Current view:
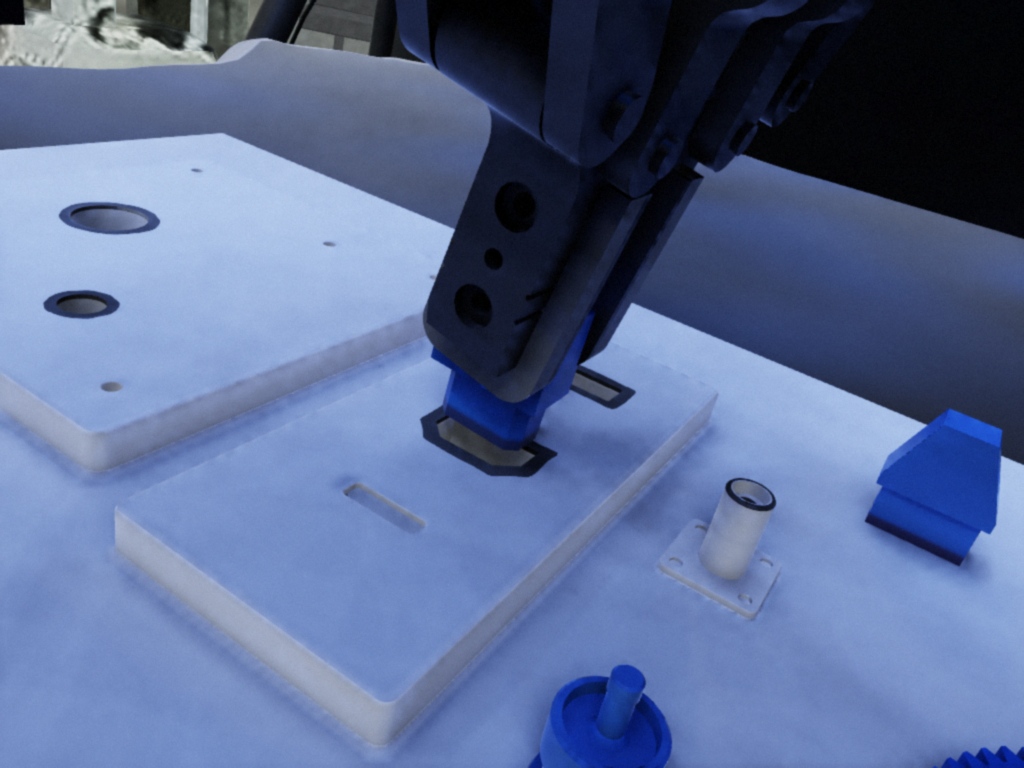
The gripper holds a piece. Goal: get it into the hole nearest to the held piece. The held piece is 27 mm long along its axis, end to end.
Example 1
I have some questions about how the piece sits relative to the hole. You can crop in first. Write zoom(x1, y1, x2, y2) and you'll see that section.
zoom(360, 350, 550, 540)
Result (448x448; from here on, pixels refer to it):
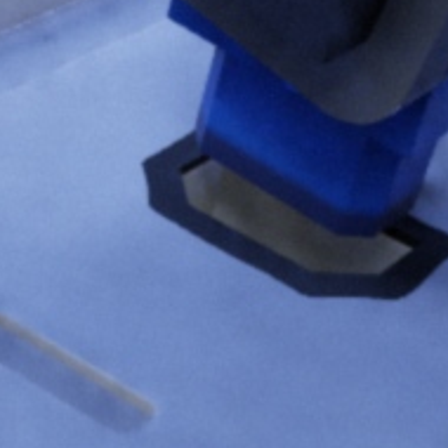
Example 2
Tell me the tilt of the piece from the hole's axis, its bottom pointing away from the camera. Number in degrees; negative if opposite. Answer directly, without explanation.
3
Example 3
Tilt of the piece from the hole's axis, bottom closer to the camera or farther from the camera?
farther
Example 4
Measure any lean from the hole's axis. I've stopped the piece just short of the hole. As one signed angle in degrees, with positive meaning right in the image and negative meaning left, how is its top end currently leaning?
4°
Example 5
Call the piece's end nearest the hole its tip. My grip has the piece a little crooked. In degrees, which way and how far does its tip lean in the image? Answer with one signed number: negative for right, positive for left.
4°
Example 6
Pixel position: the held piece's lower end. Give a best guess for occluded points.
[296, 173]
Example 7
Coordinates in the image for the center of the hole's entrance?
[287, 211]
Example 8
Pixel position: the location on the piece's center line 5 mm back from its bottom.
[312, 119]
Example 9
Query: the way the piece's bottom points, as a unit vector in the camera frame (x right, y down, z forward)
[-0.26, 0.82, 0.51]
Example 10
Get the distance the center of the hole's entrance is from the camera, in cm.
14.7 cm
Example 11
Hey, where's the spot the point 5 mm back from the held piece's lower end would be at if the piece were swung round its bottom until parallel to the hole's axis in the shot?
[308, 116]
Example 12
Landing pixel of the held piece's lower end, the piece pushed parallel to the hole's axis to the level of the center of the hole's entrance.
[288, 209]
